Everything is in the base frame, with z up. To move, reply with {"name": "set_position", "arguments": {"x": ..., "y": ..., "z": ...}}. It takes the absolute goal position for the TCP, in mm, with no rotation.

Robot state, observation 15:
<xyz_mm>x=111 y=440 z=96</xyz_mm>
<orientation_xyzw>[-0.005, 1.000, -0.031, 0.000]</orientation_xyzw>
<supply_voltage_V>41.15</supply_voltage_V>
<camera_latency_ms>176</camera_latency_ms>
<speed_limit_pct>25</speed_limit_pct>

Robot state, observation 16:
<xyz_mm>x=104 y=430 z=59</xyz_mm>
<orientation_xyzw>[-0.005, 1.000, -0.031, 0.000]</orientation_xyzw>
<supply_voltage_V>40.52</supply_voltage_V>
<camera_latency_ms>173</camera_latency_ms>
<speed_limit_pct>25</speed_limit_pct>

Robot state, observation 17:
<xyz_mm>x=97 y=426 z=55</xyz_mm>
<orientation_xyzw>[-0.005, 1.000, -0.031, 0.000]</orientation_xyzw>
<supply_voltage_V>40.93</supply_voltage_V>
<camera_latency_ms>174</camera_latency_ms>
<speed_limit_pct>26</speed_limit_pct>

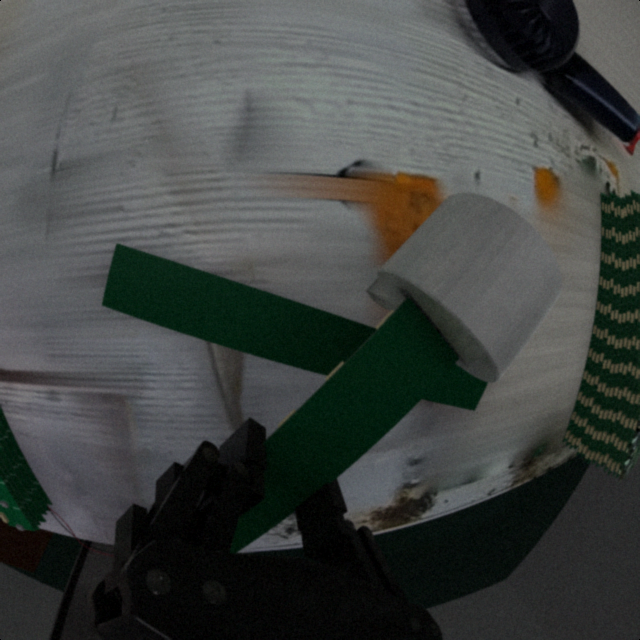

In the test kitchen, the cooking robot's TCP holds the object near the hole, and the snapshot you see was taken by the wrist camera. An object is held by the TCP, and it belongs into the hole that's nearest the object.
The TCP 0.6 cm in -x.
{"name": "set_position", "arguments": {"x": 91, "y": 426, "z": 55}}
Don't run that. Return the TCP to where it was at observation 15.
{"name": "set_position", "arguments": {"x": 111, "y": 440, "z": 96}}
